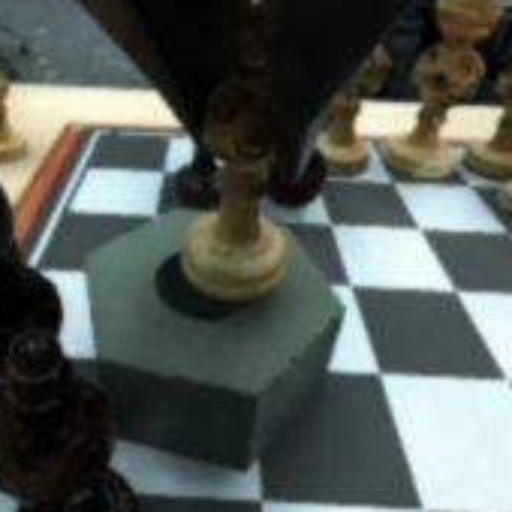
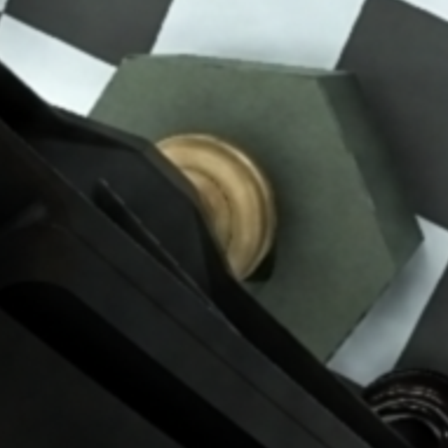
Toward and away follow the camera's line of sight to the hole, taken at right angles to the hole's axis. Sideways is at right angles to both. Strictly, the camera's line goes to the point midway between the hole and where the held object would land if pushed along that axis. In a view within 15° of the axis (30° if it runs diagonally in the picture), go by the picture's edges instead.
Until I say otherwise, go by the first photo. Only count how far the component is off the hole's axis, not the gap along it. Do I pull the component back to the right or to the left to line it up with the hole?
left
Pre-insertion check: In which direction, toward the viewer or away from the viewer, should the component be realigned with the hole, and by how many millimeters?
Toward the viewer, 0.9 mm
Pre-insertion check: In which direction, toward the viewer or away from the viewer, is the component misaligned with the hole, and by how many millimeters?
Away from the viewer, 0.9 mm
